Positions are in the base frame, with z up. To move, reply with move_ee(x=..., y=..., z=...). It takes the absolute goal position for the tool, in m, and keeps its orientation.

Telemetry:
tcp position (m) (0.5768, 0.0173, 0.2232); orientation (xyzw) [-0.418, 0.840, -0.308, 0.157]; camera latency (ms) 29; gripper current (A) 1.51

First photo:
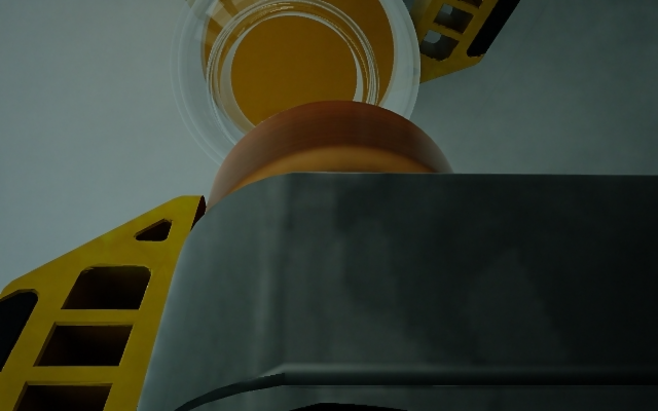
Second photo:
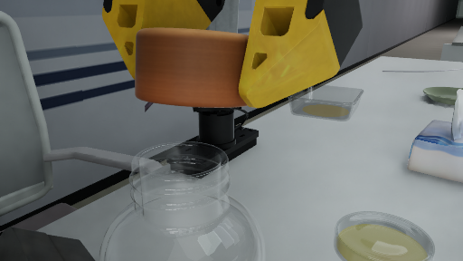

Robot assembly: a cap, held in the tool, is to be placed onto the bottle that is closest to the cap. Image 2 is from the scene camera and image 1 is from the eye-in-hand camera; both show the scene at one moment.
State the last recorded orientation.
[-0.418, 0.840, -0.308, 0.157]
